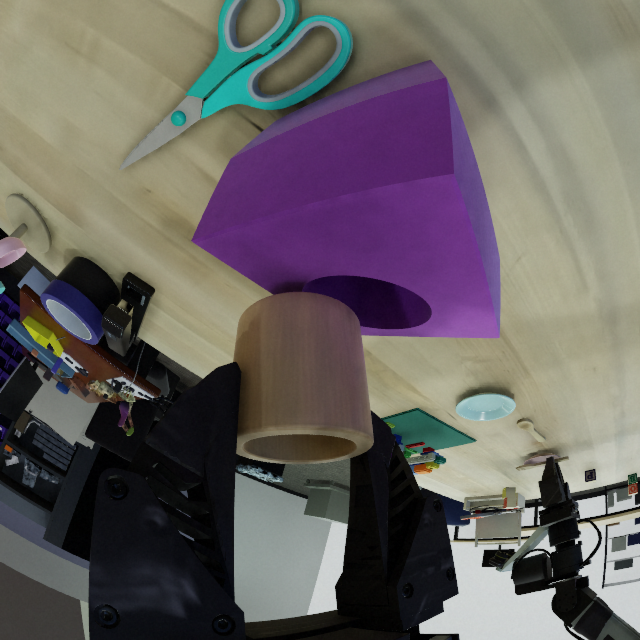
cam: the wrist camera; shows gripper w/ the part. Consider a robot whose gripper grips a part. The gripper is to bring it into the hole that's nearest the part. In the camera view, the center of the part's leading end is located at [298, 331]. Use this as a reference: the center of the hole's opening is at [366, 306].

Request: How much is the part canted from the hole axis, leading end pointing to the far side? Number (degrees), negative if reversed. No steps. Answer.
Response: 20
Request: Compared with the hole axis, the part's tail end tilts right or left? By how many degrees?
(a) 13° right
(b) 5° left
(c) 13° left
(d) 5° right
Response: a
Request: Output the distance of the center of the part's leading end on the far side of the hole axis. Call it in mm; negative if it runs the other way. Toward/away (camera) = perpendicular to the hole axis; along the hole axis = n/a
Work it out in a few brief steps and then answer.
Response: Leading end at [298, 331], hole at [366, 306]
Gap along the axis ≈ 15.7 mm
Pushed straight in, it lands at [306, 301]
Its miss has a component of 7.8 px to the far side
Scale that way ≈ 0.74 px/mm
Offset = 7.8 / 0.74 = 10.5 mm
Final answer: 10.5
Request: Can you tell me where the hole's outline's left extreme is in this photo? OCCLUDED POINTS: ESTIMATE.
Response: [301, 292]
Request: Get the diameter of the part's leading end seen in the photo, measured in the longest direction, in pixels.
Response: 122 px
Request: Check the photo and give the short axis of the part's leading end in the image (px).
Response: 71 px
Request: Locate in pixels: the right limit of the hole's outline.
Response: [427, 320]
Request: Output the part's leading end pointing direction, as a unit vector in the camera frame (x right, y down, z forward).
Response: [-0.04, -0.80, 0.60]
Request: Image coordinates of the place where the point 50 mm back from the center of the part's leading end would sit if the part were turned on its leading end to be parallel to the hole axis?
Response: [274, 435]
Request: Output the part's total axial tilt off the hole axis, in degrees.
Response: 24°
